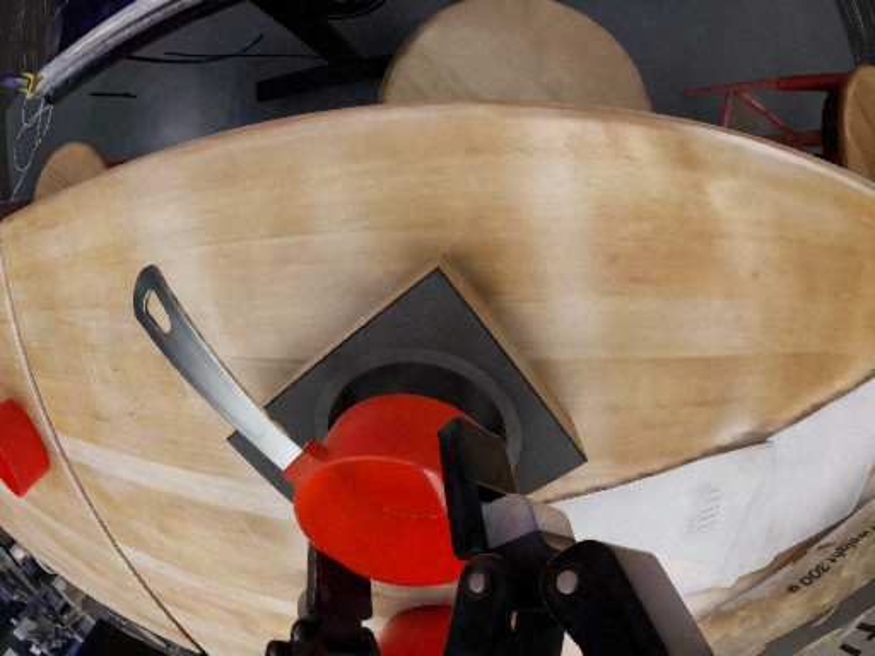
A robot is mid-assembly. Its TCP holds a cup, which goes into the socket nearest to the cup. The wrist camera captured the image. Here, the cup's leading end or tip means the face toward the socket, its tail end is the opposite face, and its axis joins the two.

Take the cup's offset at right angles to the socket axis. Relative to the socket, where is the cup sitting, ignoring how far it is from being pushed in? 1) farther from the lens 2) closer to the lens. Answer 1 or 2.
1
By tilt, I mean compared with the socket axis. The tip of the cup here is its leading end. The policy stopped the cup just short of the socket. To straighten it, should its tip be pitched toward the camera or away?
Its tip should be pitched away from the camera.
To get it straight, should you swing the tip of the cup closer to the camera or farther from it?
farther
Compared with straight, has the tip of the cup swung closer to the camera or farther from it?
closer
